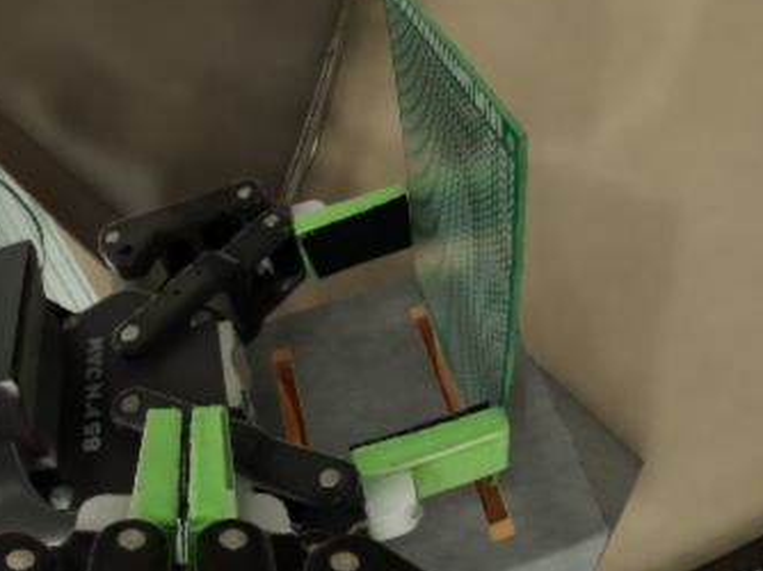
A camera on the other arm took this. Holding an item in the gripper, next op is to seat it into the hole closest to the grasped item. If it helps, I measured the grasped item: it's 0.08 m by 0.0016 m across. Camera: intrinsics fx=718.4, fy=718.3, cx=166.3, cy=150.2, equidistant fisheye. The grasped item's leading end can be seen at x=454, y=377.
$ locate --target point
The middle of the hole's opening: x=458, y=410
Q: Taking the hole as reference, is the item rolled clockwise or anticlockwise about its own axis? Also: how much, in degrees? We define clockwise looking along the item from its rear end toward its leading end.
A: 0°
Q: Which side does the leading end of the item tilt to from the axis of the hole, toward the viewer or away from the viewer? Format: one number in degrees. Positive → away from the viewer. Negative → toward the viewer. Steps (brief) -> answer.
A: Leading end at x=454, y=377
50 mm back along its center line: x=453, y=268
If it were straight, that would be at x=442, y=273
The difference has a component of 2.9 px away from the viewer
At about 2.83 px/mm, that's 2.9 / 2.83 = 1.0 mm
Its rear end leans asin(1.0 / 50) = 1° that way, so its leading end points toward the viewer
Answer: -1
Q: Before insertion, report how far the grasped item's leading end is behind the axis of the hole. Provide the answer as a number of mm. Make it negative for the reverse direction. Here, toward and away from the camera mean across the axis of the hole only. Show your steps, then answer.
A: Leading end at x=454, y=377, hole at x=458, y=410
Gap along the axis ≈ 13.8 mm
Pushed straight in, it lands at x=456, y=400
Its miss has a component of 10.0 px away from the viewer
Scale that way ≈ 2.58 px/mm
Offset = 10.0 / 2.58 = 3.9 mm
Answer: 3.9
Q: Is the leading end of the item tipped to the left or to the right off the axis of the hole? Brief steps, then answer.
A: Leading end at x=454, y=377
50 mm back along its center line: x=453, y=268
If it were straight, that would be at x=442, y=273
The difference has a component of 12.2 px to the right
At about 3.74 px/mm, that's 12.2 / 3.74 = 3.3 mm
Its rear end leans asin(3.3 / 50) = 4° that way, so its leading end points to the left
Answer: Left
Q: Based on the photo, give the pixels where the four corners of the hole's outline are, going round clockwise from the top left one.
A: x=414, y=319, x=430, y=314, x=508, y=518, x=489, y=525
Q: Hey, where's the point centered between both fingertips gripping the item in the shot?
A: x=489, y=299
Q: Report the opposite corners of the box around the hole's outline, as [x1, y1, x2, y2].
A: [414, 314, 508, 525]
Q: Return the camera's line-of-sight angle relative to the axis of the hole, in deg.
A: 31°
